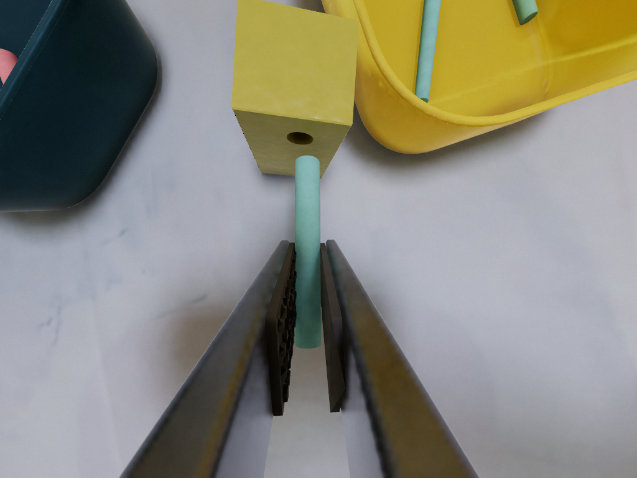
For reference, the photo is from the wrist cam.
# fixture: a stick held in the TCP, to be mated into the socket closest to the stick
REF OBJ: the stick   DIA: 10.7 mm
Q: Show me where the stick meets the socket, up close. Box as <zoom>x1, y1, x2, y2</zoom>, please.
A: <zoom>200, 110, 370, 280</zoom>
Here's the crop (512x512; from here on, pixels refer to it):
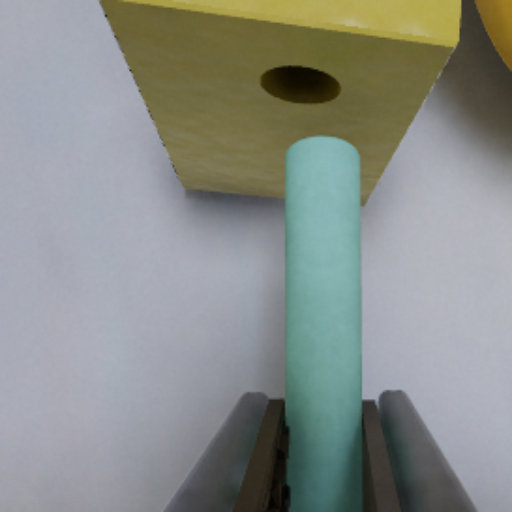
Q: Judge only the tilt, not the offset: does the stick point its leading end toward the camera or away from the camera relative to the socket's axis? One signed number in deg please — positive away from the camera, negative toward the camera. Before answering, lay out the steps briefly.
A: If it were straight, the stick would be seen about 71° from end-on
It's seen about 58° from end-on
Its tail end leans 71 - 58 = 13° toward the camera, so its leading end points away from the camera
So: 13
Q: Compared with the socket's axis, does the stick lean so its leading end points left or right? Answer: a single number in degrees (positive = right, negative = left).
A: -3
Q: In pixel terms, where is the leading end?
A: (322, 156)
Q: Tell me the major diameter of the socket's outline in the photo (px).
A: 82 px
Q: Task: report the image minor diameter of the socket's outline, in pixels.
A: 37 px
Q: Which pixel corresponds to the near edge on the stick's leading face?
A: (324, 134)
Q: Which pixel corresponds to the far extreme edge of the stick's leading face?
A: (321, 177)
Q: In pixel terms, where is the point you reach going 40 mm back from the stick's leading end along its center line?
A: (324, 433)
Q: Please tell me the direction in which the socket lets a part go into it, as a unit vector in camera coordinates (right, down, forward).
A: [0.06, -1.00, -0.01]
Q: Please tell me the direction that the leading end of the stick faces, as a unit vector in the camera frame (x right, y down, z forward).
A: [-0.02, -0.98, 0.21]
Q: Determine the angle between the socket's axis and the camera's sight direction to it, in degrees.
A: 66 degrees
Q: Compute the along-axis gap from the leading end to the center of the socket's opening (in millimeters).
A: 9.0 mm
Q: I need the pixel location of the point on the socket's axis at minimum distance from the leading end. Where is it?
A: (296, 150)
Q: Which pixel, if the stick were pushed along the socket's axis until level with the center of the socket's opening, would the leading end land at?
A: (326, 94)
